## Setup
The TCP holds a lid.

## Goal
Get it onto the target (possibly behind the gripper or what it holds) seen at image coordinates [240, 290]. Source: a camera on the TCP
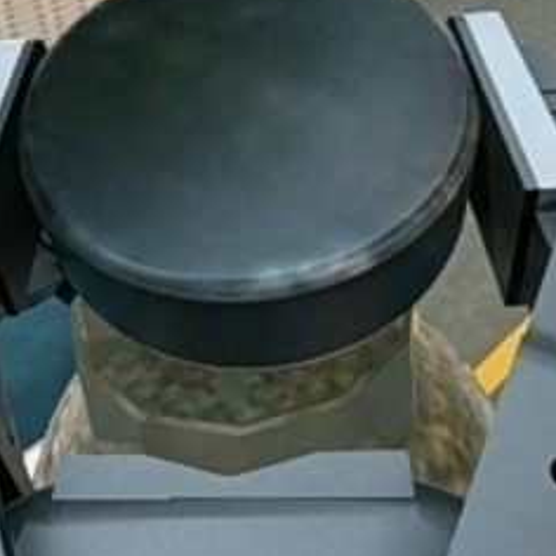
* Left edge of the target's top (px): (68, 313)
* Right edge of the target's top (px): (412, 266)
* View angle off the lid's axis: 38.1°
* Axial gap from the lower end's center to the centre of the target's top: 22.1 mm
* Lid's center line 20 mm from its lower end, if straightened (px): (238, 59)
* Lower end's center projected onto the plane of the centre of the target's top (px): (267, 283)
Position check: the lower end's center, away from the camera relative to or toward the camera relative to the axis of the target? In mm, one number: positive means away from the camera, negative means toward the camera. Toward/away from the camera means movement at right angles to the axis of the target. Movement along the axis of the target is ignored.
+0.7
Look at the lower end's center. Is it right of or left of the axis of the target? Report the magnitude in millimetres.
Right, 4.7 mm
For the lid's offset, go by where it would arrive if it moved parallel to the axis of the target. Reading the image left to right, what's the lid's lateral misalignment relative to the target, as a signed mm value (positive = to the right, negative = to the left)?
+4.7 mm
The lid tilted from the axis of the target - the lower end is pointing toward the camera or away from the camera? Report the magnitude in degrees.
Away, 20.1°
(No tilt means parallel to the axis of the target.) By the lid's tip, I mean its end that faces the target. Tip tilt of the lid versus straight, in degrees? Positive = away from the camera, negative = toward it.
+20.1°
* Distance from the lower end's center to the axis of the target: 4.7 mm
